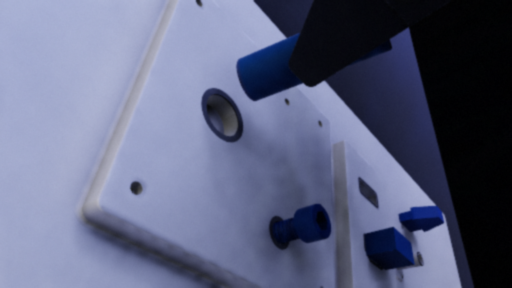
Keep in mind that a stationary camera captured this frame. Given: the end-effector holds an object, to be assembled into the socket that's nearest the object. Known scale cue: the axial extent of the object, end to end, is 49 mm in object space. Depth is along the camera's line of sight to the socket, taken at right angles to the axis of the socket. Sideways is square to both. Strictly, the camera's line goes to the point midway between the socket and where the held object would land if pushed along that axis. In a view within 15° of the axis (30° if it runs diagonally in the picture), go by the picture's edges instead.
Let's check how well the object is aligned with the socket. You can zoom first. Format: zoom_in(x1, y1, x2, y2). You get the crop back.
zoom_in(170, 50, 300, 180)
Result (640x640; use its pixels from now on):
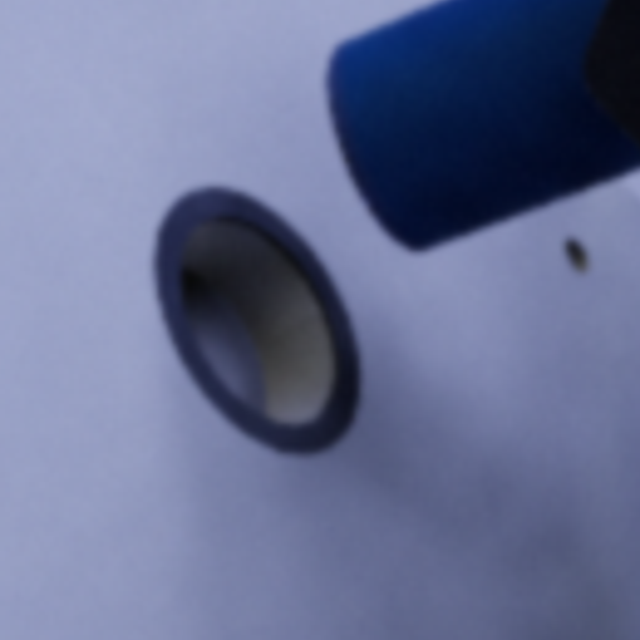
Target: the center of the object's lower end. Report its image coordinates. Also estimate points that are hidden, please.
(377, 150)
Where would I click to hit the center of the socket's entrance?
(262, 319)
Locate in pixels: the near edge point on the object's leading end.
(345, 169)
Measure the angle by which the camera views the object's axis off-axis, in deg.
71
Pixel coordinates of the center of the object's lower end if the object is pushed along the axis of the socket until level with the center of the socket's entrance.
(236, 233)
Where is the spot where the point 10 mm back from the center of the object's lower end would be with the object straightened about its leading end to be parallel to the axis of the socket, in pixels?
(483, 87)
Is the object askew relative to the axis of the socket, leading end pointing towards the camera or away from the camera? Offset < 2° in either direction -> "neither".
towards
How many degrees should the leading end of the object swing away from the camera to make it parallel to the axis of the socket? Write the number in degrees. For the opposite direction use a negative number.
+12
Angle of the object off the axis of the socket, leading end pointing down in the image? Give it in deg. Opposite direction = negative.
-8
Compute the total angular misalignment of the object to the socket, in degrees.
14
